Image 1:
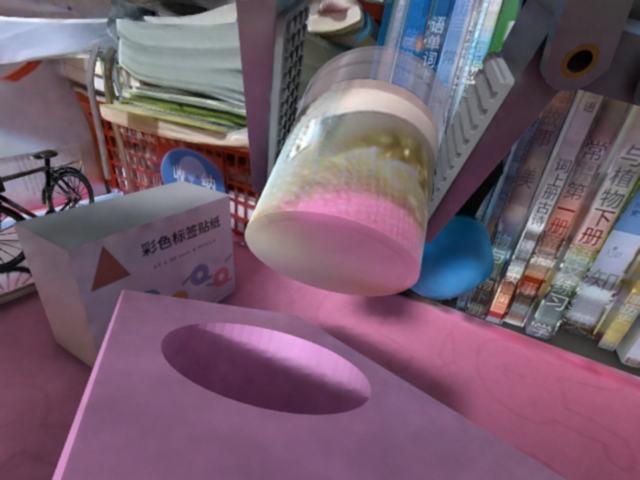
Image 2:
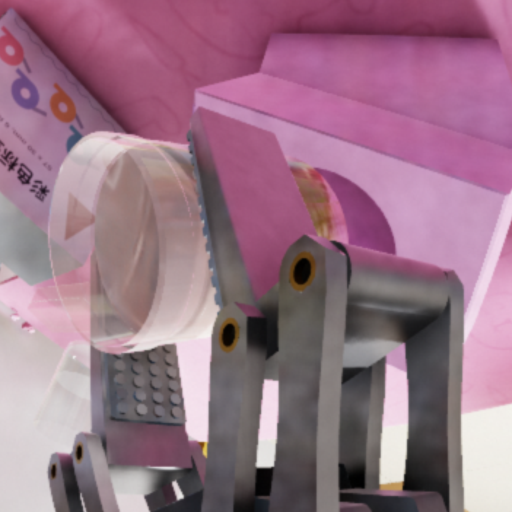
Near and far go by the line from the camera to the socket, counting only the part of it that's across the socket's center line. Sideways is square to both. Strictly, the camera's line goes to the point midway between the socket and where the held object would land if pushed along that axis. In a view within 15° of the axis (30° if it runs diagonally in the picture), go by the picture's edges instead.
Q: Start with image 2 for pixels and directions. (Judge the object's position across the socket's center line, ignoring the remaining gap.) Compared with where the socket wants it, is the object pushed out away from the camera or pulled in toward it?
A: Pulled in

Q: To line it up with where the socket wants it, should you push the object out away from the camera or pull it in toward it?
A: Push out

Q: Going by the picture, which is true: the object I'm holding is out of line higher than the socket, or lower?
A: higher

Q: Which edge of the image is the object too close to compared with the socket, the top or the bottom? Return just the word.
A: top

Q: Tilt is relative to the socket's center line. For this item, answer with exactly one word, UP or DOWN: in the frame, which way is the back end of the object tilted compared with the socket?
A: UP
